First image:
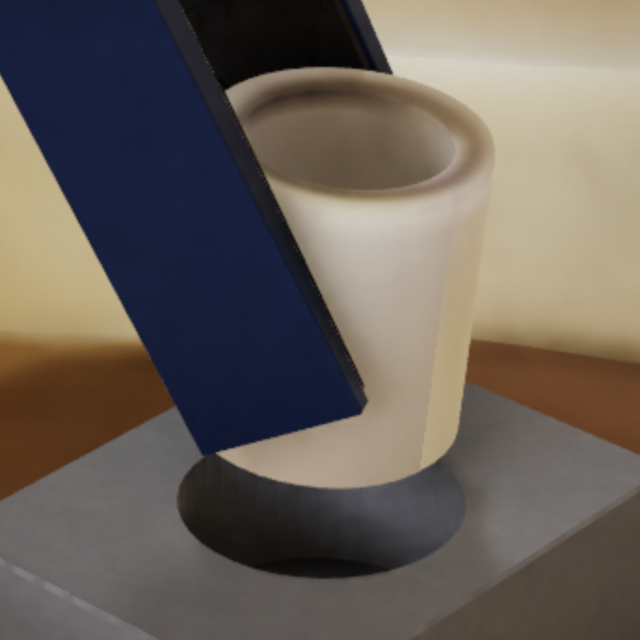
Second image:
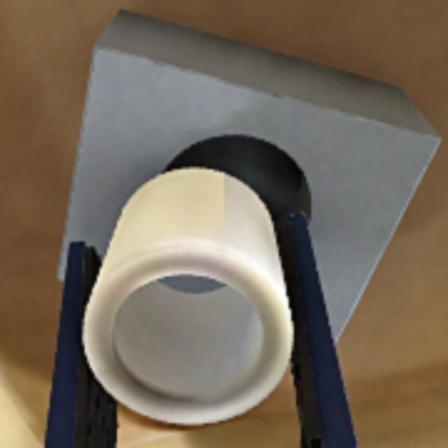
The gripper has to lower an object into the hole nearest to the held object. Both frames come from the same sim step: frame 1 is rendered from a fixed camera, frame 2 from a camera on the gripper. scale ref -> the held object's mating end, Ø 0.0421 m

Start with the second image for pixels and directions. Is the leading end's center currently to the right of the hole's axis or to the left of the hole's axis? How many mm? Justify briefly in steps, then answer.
Leading end at [194, 243], hole at [231, 211]
Gap along the axis ≈ 8.7 mm
Pushed straight in, it lands at [196, 228]
Its miss has a component of 34.5 px to the left
Scale that way ≈ 3.64 px/mm
Offset = 34.5 / 3.64 = 9.5 mm
So: 9.5 mm left
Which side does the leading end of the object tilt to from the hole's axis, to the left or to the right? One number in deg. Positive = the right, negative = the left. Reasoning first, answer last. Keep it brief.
Leading end at [194, 243]
30 mm back along its center line: [190, 299]
If it were straight, that would be at [190, 309]
The difference has a component of 0.4 px to the right
At about 4.42 px/mm, that's 0.4 / 4.42 = 0.1 mm
Its back end leans asin(0.1 / 30) = 0° that way
So: 0
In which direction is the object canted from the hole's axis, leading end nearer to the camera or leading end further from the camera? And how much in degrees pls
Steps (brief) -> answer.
If it were straight, the object would be seen about 30° from end-on
It's seen about 25° from end-on
Its back end leans 30 - 25 = 5° nearer to the camera, so its leading end points further from the camera
So: 5° further
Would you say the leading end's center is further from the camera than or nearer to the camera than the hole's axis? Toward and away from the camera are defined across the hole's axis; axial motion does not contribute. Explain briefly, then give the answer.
The second image: leading end at [194, 243], hole at [231, 211]
The first image: leading end at [319, 413], hole at [321, 500]
Let g be the gap along the axis, d the offset away from the second image's camera, and s the offset to the right in the second image
s ≈ -9.5 mm
In the second image it looks 8.1 mm out along the axis: 0.45 g + 0.89 d + 0.05 s = 8.1
In the first image it looks 13.1 mm out along the axis: 0.85 g + 0.23 d - 0.47 s = 13.1
Solving: g = 8.7 mm, d = 5.2 mm
So: Further
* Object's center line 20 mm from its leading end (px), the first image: [331, 299]
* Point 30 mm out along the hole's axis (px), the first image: [325, 324]
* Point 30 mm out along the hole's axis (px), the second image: [232, 270]
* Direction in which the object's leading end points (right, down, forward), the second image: [0.06, -0.50, 0.87]
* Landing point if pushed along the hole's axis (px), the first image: [318, 462]
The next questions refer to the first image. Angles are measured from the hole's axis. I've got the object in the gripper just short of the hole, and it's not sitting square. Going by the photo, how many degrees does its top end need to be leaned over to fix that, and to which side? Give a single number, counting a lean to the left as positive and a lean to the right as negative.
4°
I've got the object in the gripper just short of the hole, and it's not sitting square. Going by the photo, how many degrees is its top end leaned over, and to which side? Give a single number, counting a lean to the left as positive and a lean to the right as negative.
-4°
